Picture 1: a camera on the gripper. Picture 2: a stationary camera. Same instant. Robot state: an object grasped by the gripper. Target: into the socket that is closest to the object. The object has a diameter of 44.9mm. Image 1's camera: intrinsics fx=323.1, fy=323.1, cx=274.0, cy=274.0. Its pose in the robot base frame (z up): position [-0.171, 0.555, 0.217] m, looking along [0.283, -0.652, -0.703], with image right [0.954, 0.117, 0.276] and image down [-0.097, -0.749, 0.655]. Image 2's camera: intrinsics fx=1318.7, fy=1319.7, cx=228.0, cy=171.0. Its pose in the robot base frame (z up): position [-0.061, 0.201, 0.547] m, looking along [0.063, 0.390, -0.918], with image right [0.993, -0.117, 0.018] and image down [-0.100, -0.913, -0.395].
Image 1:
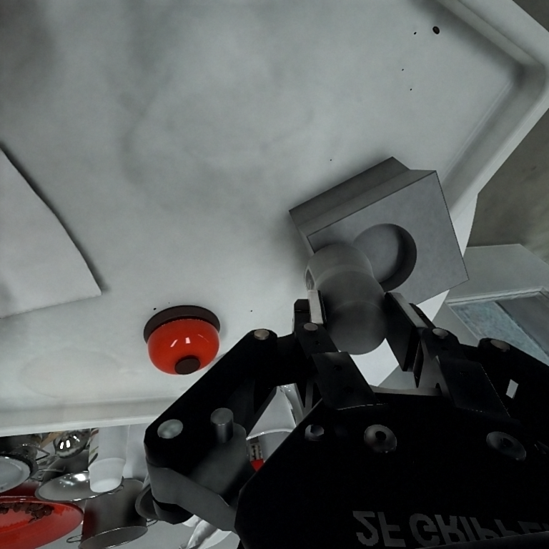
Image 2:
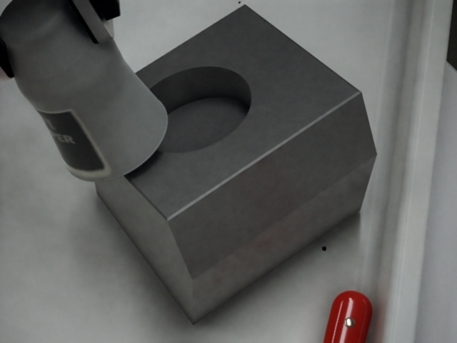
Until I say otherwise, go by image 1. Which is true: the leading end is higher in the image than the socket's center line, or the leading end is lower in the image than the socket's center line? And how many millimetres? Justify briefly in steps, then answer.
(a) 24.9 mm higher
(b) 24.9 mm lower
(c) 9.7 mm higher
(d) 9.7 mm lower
Leading end at (337, 276), socket at (381, 259)
Gap along the axis ≈ 4.7 mm
Pushed straight in, it lands at (336, 274)
Its miss has a component of 13.8 px down in the image
Scale that way ≈ 1.42 px/mm
Offset = 13.8 / 1.42 = 9.7 mm
So: d
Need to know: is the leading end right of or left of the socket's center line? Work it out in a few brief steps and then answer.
Leading end at (337, 276), socket at (381, 259)
Gap along the axis ≈ 4.7 mm
Pushed straight in, it lands at (336, 274)
Its miss has a component of 44.4 px left
Scale that way ≈ 1.45 px/mm
Offset = 44.4 / 1.45 = 30.6 mm
So: left
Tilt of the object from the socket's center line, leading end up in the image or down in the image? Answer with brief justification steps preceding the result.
Leading end at (337, 276)
50 mm back along its center line: (350, 311)
If it were straight, that would be at (363, 308)
The difference has a component of 3.3 px down in the image
At about 1.77 px/mm, that's 3.3 / 1.77 = 1.9 mm
Its back end leans asin(1.9 / 50) = 2° that way, so its leading end points up in the image
So: up
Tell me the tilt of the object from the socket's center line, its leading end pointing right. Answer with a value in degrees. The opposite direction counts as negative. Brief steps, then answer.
Leading end at (337, 276)
50 mm back along its center line: (350, 311)
If it were straight, that would be at (363, 308)
The difference has a component of 12.3 px left
At about 1.89 px/mm, that's 12.3 / 1.89 = 6.5 mm
Its back end leans asin(6.5 / 50) = 7° that way, so its leading end points right
So: +7
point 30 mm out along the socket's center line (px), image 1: (401, 273)
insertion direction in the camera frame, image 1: [-0.08, -0.32, 0.94]
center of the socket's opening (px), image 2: (191, 108)
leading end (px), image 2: (115, 136)
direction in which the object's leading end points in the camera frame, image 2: [0.37, 0.62, 0.69]
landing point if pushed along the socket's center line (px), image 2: (118, 144)
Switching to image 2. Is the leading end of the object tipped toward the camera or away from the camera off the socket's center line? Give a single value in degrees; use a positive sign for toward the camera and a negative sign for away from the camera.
-1
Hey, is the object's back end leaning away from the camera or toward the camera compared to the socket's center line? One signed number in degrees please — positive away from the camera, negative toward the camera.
-1
